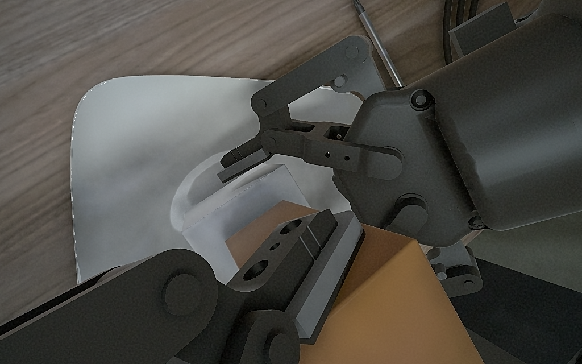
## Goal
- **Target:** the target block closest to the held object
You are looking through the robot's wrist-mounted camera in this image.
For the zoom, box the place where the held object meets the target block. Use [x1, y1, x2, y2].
[170, 44, 490, 364]
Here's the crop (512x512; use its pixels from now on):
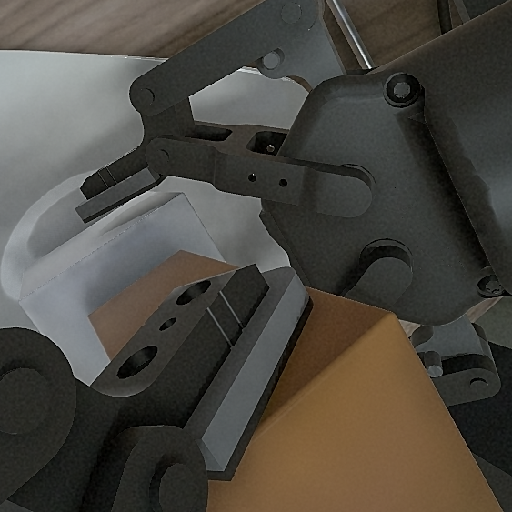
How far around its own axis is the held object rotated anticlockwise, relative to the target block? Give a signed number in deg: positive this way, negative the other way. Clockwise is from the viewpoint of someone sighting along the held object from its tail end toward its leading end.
0
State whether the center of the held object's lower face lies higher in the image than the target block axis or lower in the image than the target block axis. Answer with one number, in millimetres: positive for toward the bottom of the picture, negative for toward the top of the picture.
+7.2
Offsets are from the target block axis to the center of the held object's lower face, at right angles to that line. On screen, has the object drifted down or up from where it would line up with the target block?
Down
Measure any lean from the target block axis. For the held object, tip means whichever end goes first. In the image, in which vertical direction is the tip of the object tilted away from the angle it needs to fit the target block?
Down
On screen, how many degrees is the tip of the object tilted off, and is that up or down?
2°, down
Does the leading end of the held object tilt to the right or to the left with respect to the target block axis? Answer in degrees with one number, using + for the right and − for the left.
-1
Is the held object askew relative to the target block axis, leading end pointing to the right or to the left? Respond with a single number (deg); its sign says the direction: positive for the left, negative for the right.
+1
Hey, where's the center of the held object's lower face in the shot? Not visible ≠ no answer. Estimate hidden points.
(178, 345)
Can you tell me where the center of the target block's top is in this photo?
(155, 320)
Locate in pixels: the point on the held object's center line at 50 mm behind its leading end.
(239, 403)
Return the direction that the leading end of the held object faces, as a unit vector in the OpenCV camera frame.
[-0.32, -0.03, 0.95]
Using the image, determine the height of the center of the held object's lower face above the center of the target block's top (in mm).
7.5 mm
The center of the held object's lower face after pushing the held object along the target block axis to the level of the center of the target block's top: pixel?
(172, 339)
